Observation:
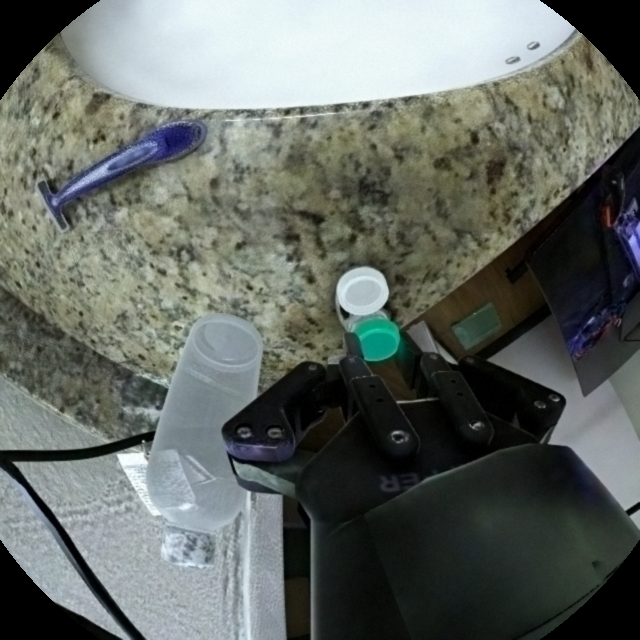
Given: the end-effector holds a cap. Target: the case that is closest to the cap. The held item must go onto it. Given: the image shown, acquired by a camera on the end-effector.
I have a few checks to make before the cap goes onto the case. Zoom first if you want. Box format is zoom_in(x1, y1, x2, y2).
zoom_in(330, 300, 430, 400)
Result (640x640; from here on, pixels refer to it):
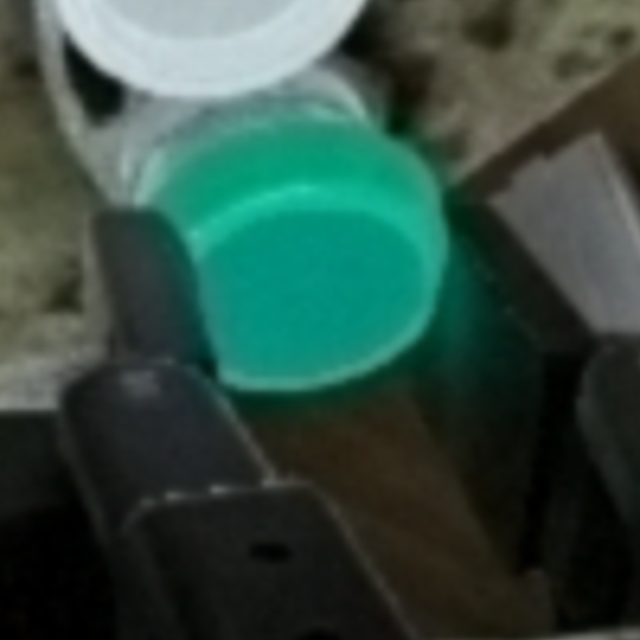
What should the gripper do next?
Tilt the cap's back end 2° further from the camera, pivoting on its leading end. Move the cap 2.3 mm to the left and 4.8 mm further from the camera. Then push it straight on.
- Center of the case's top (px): [254, 187]
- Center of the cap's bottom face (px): [289, 234]
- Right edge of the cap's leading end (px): [439, 197]
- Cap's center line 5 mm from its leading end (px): [297, 270]
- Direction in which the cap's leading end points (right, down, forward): [-0.01, -0.67, 0.74]
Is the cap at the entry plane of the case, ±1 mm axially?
No
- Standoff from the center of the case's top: 11.8 mm
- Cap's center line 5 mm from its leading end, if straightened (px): [299, 271]
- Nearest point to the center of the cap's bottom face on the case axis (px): [274, 269]
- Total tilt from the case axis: 3°
